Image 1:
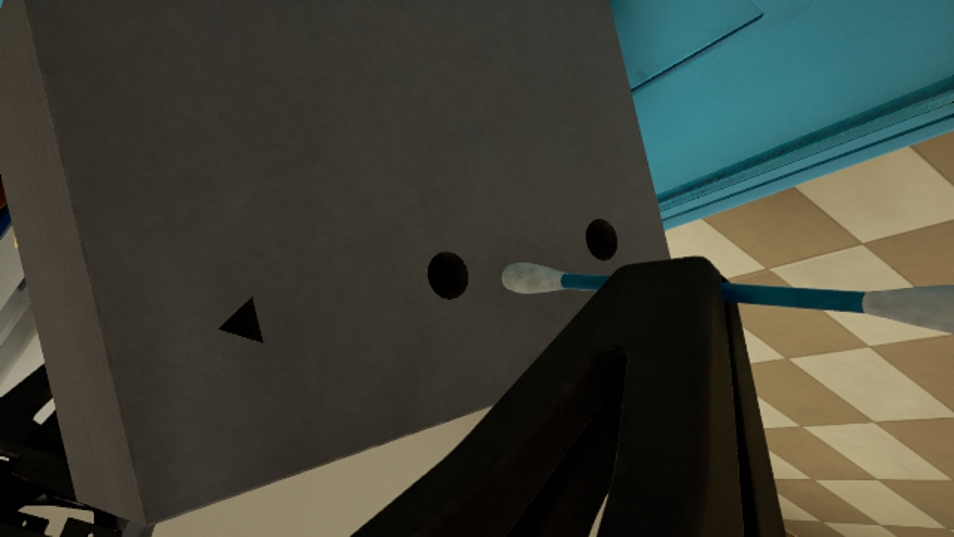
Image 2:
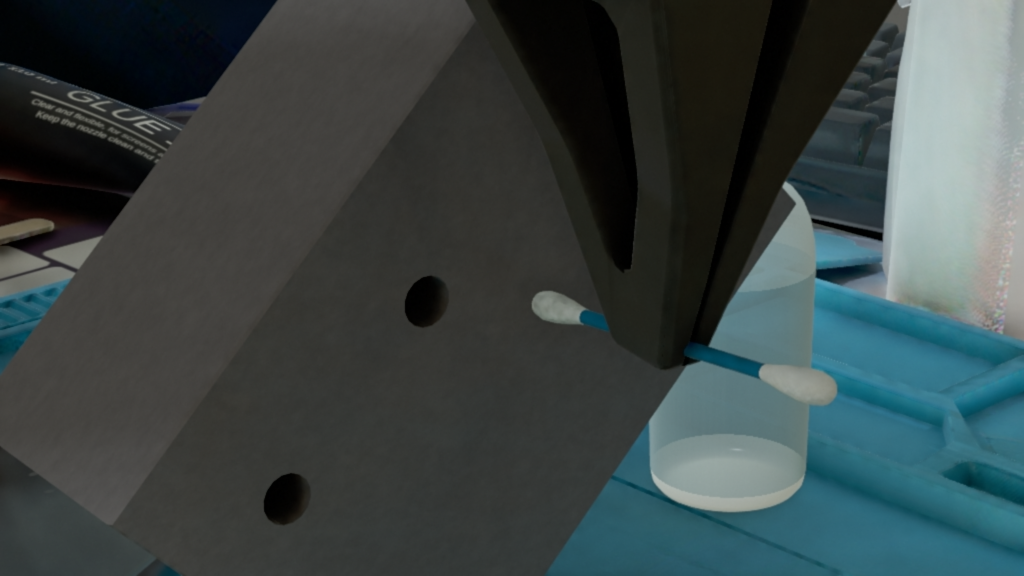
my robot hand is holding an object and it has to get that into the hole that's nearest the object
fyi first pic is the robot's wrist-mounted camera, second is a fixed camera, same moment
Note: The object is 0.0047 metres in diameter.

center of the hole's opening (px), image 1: (448, 275)
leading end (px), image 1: (506, 276)
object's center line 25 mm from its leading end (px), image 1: (617, 284)
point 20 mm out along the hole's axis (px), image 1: (511, 259)
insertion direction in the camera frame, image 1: [-0.56, 0.14, 0.81]
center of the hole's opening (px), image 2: (426, 301)
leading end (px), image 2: (538, 302)
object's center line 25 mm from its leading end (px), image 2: (622, 328)
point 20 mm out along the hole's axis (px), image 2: (497, 334)
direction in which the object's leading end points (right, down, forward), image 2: [-0.50, -0.15, 0.85]
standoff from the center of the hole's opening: 2.68 cm
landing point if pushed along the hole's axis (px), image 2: (441, 260)
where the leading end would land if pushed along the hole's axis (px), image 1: (420, 295)
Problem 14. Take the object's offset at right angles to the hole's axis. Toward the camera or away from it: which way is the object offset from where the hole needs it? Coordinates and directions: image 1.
Toward
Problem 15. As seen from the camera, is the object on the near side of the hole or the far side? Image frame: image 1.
near
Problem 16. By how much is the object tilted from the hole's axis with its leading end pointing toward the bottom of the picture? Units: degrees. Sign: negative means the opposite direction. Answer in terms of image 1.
-10.2
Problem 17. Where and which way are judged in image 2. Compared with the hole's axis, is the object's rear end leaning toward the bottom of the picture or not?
no
